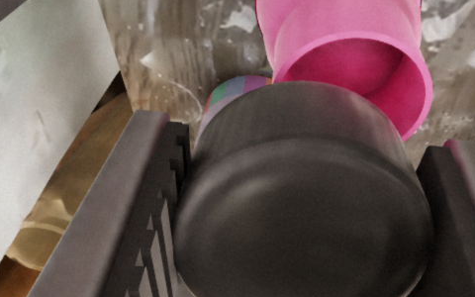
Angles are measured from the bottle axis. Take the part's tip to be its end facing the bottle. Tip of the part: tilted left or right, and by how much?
Left by 2°
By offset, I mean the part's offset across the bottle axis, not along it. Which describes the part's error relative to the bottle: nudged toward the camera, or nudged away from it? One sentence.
It's nudged away from the camera.
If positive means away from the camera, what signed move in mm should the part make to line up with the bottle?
-6.9 mm
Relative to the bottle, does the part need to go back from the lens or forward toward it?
Forward toward the lens, 6.9 mm.
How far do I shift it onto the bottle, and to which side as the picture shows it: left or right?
9.4 mm to the right
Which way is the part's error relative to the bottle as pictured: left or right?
Left
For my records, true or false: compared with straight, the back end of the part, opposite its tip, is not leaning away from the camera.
True
